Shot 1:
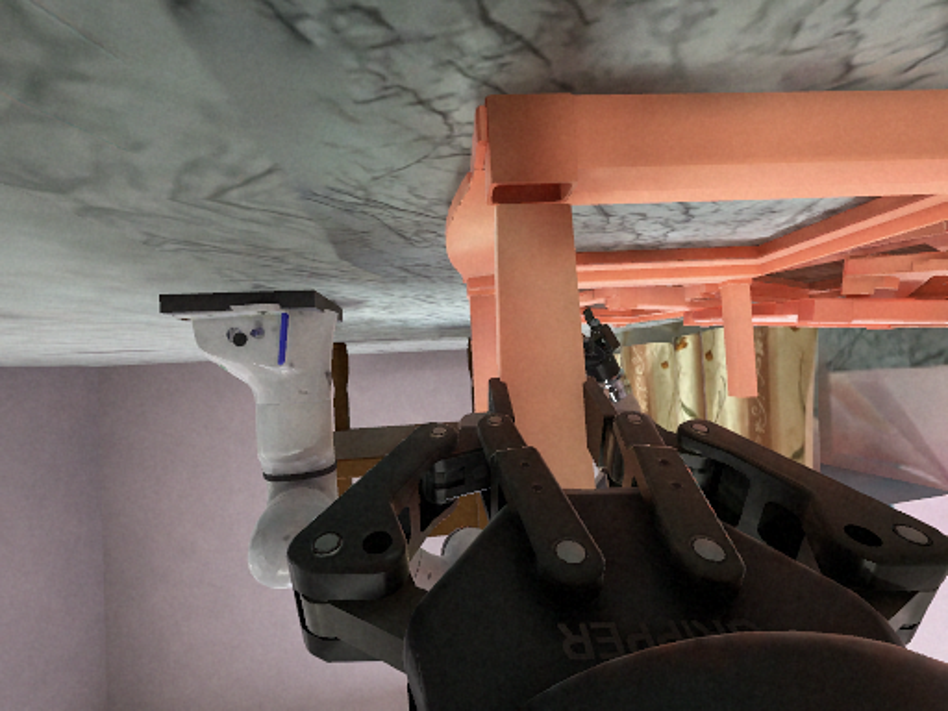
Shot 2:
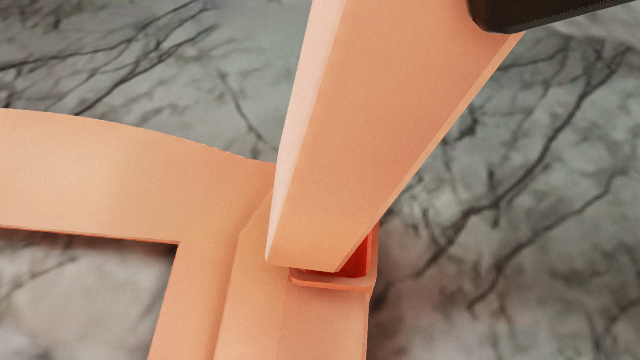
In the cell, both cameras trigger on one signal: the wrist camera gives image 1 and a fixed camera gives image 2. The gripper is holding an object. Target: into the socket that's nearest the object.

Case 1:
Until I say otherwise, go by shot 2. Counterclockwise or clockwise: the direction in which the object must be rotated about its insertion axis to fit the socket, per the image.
clockwise
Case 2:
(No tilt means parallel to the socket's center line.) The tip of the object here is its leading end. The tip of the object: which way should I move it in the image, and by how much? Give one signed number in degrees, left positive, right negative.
-14°
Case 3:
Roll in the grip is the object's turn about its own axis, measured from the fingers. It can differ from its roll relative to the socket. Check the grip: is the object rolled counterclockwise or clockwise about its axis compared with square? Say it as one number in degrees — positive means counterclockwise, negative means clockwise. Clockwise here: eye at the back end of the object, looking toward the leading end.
1
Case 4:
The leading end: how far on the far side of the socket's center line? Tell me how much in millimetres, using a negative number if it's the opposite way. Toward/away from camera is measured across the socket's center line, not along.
-0.2
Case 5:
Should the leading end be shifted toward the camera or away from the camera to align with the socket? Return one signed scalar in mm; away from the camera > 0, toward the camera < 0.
0.2
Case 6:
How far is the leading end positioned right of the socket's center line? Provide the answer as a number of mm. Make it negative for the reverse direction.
-8.4
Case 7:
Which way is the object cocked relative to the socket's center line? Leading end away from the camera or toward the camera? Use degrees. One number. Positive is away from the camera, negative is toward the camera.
-1
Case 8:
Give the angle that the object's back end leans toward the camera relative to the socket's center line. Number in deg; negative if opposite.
-1
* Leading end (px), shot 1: (530, 216)
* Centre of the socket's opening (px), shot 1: (530, 193)
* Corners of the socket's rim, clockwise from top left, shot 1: (493, 184), (575, 182), (562, 201), (489, 203)
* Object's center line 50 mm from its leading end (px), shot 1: (536, 311)
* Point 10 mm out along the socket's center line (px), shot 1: (531, 214)
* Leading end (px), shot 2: (307, 205)
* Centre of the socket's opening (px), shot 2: (338, 214)
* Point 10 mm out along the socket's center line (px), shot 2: (338, 199)
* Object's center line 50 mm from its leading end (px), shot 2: (359, 82)
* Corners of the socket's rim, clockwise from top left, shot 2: (310, 157), (376, 162), (369, 280), (295, 273)
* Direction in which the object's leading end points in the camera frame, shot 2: [-0.20, 0.49, 0.85]
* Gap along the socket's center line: 7.9 mm
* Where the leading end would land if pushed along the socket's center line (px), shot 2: (309, 217)
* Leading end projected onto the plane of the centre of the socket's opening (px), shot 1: (530, 200)
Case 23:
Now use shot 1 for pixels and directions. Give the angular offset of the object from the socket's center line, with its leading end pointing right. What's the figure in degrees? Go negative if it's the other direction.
0
